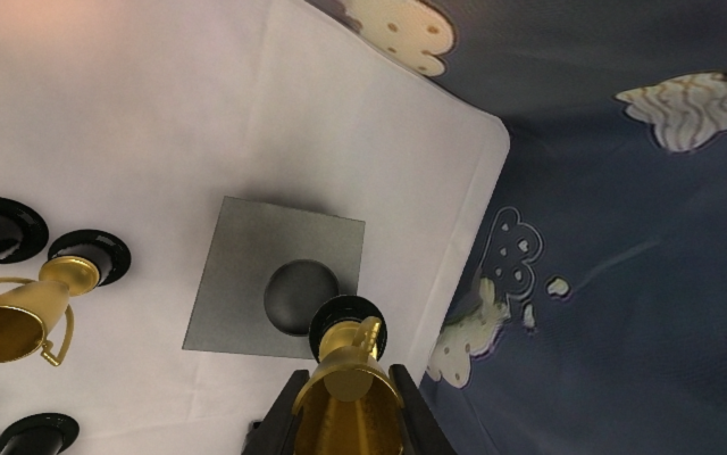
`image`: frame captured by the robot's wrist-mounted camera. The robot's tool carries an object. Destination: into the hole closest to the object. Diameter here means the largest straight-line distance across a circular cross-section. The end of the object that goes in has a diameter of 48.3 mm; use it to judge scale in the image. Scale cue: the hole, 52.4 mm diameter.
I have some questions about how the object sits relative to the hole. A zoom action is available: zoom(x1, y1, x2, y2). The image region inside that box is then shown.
zoom(250, 165, 540, 455)
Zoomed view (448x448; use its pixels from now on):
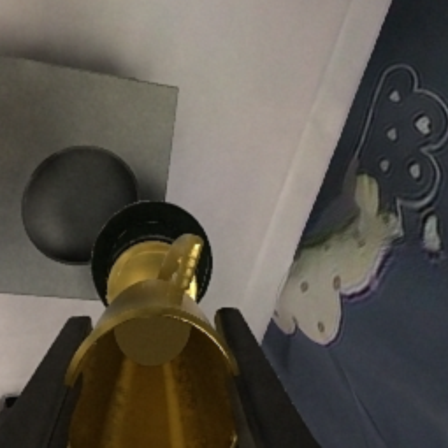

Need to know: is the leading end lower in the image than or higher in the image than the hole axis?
lower

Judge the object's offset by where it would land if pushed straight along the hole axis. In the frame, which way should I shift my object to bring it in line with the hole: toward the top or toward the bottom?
top
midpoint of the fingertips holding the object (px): (154,329)

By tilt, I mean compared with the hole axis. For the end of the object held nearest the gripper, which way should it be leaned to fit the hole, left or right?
right

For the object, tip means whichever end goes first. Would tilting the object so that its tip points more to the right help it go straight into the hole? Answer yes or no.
no
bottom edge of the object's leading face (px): (151,327)
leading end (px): (152,262)

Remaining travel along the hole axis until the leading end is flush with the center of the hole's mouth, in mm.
Hard to tell when looking along the axis: probably 11 to 31 mm. A look from the side would help.
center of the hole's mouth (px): (83,203)
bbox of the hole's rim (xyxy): [21, 145, 140, 265]
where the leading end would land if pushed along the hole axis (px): (143,255)
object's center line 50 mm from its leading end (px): (152,308)

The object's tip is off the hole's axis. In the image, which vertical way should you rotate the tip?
Down

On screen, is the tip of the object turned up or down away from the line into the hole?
up
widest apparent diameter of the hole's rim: 124 px
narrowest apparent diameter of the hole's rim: 116 px
